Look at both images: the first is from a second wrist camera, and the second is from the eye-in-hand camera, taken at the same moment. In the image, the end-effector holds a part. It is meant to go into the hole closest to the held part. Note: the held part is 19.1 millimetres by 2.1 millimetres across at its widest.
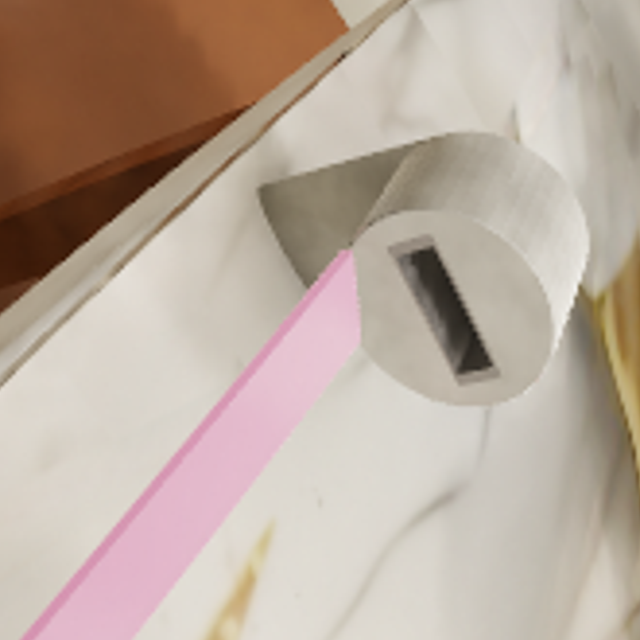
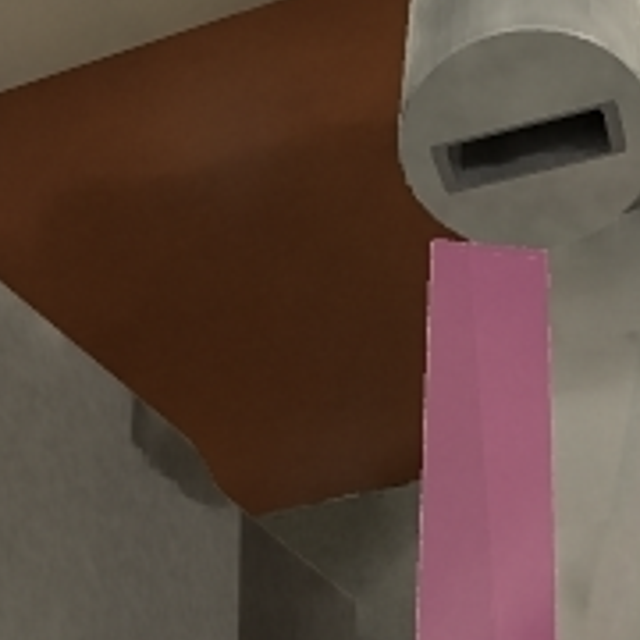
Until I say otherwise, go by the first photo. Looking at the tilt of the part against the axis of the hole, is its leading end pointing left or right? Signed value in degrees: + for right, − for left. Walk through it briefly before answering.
Leading end at (353, 294)
50 mm back along its center line: (230, 451)
If it were straight, that would be at (255, 451)
The difference has a component of 23.3 px left
At about 6.54 px/mm, that's 23.3 / 6.54 = 3.6 mm
Its rear end leans asin(3.6 / 50) = 4° that way, so its leading end points right
Answer: 4
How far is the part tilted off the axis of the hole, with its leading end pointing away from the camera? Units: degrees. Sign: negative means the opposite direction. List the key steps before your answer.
If it were straight, the part would be seen about 35° from end-on
It's seen about 39° from end-on
Its rear end leans 39 - 35 = 4° away from the camera, so its leading end points towards the camera
Answer: -4
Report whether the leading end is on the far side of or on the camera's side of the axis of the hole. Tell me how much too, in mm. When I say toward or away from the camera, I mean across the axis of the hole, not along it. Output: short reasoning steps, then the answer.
The first photo: leading end at (353, 294), hole at (445, 311)
The second photo: leading end at (489, 247), hole at (528, 149)
Let g be the gap along the axis, d the offset away from the first photo's camera, and s the offset to the right in the first photo
s ≈ -15.6 mm
In the first photo it looks 5.7 mm out along the axis: 0.56 g + 0.83 d + 0.05 s = 5.7
In the second photo it looks -6.5 mm across the axis (right is positive): 0.78 d + 0.62 s = -6.5
Solving: g = 5.5 mm, d = 4.1 mm
Answer: far side, 4.1 mm
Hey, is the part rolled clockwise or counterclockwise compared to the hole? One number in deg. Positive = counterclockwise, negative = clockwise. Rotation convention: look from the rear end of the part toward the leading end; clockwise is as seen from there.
-26
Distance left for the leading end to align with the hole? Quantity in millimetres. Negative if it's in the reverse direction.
-15.6
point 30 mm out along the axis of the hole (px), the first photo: (400, 401)
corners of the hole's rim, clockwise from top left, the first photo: (395, 256), (433, 245), (494, 367), (456, 375)
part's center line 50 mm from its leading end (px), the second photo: (487, 503)
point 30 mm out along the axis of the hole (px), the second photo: (529, 279)
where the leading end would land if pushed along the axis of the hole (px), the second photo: (489, 226)
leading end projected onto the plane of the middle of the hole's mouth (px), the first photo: (361, 281)
